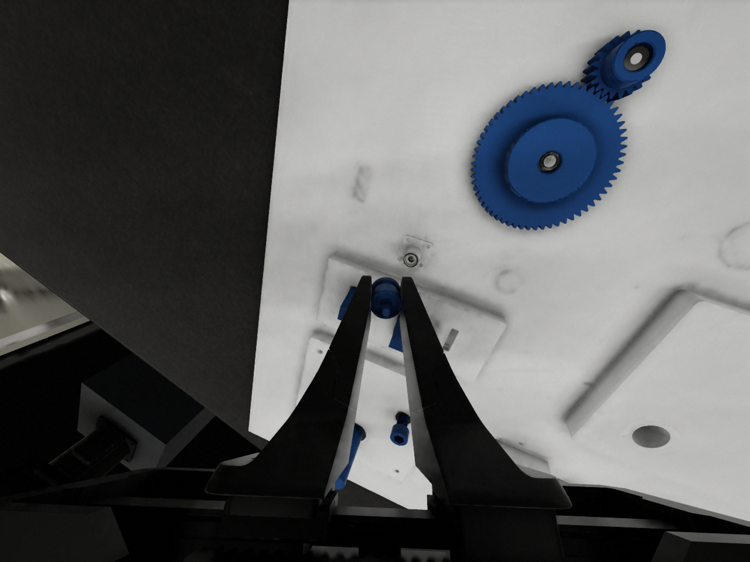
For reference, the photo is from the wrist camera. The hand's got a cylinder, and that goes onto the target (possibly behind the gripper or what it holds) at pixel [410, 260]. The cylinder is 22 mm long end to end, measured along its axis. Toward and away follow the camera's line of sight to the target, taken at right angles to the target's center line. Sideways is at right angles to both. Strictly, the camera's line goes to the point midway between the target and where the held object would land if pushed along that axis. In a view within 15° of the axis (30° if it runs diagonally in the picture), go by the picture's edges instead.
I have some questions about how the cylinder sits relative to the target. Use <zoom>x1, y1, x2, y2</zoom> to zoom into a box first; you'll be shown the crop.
<zoom>340, 220, 440, 320</zoom>
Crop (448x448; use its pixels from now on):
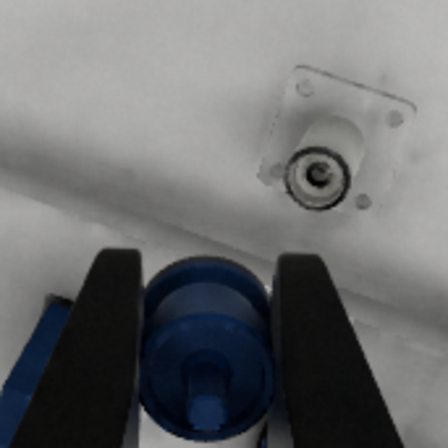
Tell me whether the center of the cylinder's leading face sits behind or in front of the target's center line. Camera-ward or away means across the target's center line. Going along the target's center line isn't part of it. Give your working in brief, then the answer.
Leading end at (204, 319), target at (316, 180)
Gap along the axis ≈ 32.6 mm
Pushed straight on, it lands at (265, 216)
Its miss has a component of 56.4 px away from the viewer
Scale that way ≈ 7.46 px/mm
Offset = 56.4 / 7.46 = 7.6 mm
So: Behind
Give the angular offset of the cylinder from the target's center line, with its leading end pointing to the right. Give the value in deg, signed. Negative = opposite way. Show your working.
Leading end at (204, 319)
20 mm back along its center line: (206, 405)
If it were straight, that would be at (152, 409)
The difference has a component of 45.8 px to the right
At about 11.26 px/mm, that's 45.8 / 11.26 = 4.1 mm
Its back end leans asin(4.1 / 20) = 12° that way, so its leading end points to the left
So: -12
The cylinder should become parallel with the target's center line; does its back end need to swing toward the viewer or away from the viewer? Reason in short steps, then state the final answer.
Leading end at (204, 319)
20 mm back along its center line: (206, 405)
If it were straight, that would be at (152, 409)
The difference has a component of 26.4 px toward the viewer
At about 9.57 px/mm, that's 26.4 / 9.57 = 2.8 mm
Its back end leans asin(2.8 / 20) = 8° that way, so its leading end points away from the viewer
So: Away
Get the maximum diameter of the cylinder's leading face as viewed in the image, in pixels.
139 px
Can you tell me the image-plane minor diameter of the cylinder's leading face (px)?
128 px
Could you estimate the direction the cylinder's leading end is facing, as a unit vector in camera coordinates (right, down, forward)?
[0.03, -0.35, 0.94]
